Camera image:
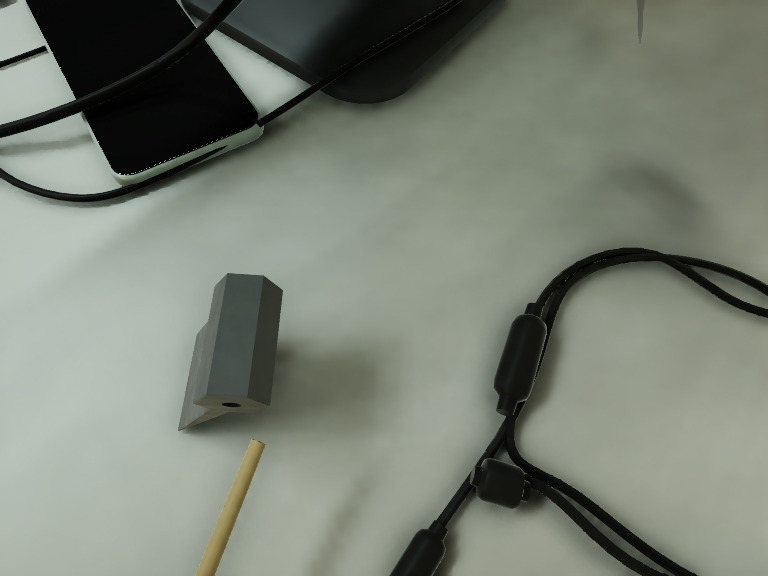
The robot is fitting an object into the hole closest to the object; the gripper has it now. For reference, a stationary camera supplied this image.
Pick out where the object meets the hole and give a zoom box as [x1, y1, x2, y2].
[160, 350, 370, 560]
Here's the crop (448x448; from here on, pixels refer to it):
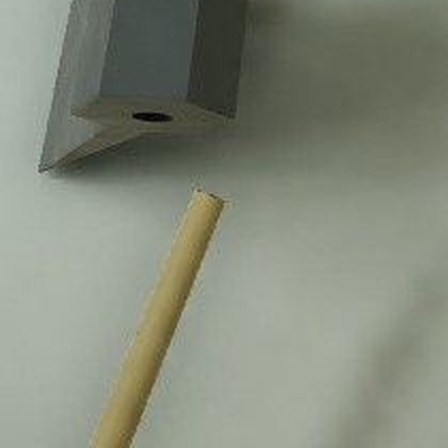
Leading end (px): (210, 195)
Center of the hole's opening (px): (153, 117)
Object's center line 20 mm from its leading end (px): (147, 353)
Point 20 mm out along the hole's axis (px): (128, 279)
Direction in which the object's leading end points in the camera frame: [0.32, -0.89, 0.33]
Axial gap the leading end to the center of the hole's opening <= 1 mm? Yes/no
No
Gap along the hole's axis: 9.2 mm
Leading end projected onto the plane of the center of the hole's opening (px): (218, 125)
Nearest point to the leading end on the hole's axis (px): (142, 188)
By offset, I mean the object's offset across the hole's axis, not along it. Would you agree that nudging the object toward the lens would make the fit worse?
No
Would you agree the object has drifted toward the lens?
No
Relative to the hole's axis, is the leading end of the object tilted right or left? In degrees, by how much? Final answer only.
16° right
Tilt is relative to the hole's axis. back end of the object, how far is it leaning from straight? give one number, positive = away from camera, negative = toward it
+12°
